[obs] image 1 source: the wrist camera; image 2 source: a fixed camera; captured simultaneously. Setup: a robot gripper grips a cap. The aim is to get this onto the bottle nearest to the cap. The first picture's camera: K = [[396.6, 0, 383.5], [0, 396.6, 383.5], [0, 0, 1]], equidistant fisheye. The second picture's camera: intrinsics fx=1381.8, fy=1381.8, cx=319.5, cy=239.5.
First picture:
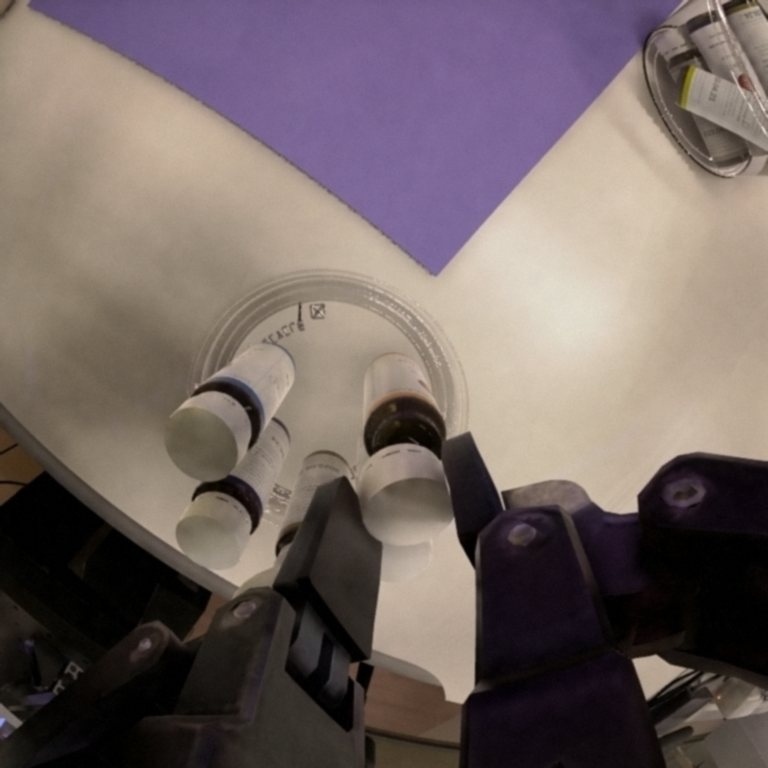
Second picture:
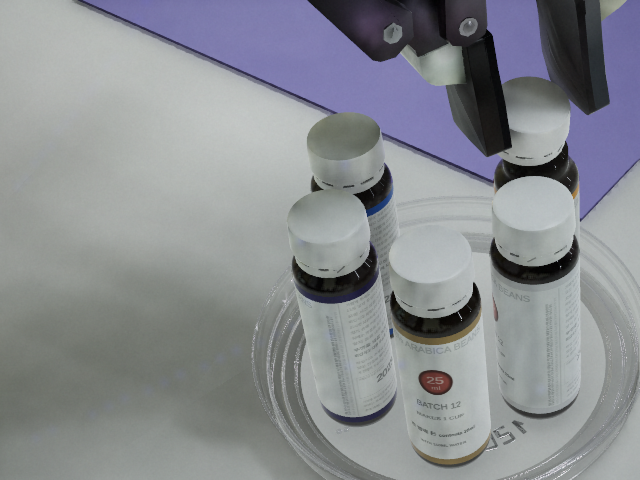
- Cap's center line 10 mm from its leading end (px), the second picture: (529, 113)
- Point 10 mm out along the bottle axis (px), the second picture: (534, 122)
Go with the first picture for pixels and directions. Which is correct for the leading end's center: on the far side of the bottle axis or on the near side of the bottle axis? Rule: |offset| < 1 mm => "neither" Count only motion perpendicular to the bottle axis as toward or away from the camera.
Far side
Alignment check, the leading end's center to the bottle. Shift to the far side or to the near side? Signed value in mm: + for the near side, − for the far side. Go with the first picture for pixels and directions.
+3
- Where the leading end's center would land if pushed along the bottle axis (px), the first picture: (398, 463)
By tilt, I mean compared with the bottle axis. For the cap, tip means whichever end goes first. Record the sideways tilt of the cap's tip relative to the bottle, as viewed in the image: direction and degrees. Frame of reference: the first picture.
Left, 4°
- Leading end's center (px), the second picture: (526, 137)
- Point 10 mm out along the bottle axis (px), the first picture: (412, 470)
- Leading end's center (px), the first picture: (401, 477)
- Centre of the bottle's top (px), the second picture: (535, 149)
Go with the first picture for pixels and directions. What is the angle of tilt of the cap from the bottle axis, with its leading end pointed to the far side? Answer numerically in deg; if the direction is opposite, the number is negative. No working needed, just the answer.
-9
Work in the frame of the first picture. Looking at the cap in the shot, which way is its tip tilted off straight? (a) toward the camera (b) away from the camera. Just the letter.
a
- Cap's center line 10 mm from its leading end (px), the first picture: (408, 504)
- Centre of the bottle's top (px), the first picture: (408, 452)
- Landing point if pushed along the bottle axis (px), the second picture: (527, 158)
